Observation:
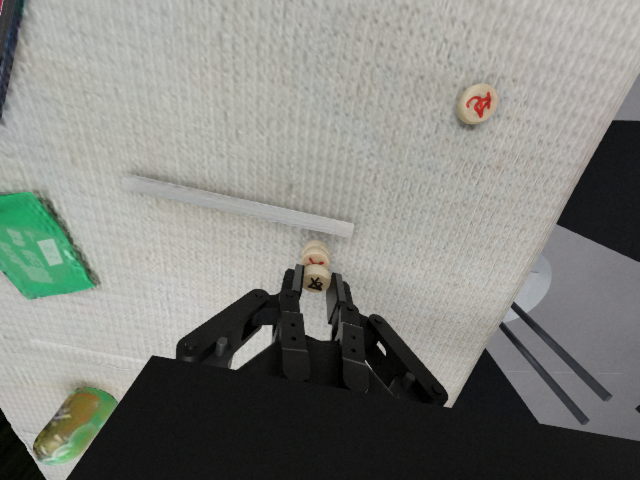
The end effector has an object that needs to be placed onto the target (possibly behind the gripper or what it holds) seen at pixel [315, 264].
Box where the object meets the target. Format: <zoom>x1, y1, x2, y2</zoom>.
<zoom>280, 210, 380, 310</zoom>
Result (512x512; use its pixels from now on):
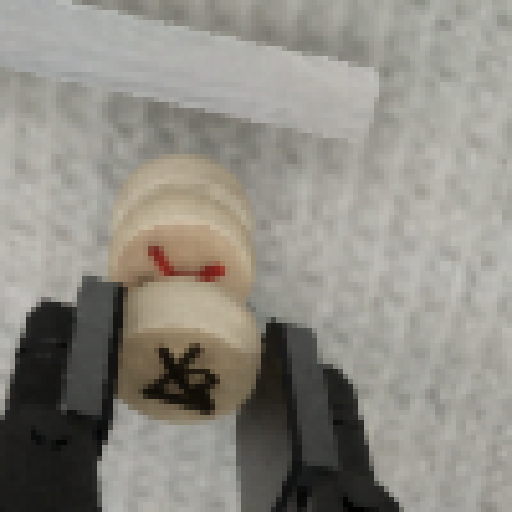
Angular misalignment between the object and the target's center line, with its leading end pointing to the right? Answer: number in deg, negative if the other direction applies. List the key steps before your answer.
Leading end at [184, 325]
10 mm back along its center line: [180, 372]
If it were straight, that would be at [183, 361]
The difference has a component of 3.2 px to the left
At about 6.47 px/mm, that's 3.2 / 6.47 = 0.5 mm
Its back end leans asin(0.5 / 10) = 3° that way, so its leading end points to the right
Final answer: +3
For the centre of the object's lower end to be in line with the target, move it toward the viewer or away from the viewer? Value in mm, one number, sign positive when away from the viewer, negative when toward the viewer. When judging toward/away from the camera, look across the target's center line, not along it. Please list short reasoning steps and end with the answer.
Leading end at [184, 325], target at [180, 281]
Gap along the axis ≈ 8.8 mm
Pushed straight on, it lands at [185, 296]
Its miss has a component of 15.2 px away from the viewer
Scale that way ≈ 5.14 px/mm
Offset = 15.2 / 5.14 = 3.0 mm
Final answer: -3.0
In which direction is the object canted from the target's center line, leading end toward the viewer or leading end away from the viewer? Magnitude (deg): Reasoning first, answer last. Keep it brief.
If it were straight, the object would be seen about 33° from end-on
It's seen about 46° from end-on
Its back end leans 46 - 33 = 13° away from the viewer, so its leading end points toward the viewer
Final answer: 13° toward
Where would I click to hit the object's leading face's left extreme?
[110, 321]
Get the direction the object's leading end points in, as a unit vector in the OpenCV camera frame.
[0.06, -0.62, 0.78]
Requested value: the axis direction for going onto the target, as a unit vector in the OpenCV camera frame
[0.00, -0.43, 0.90]
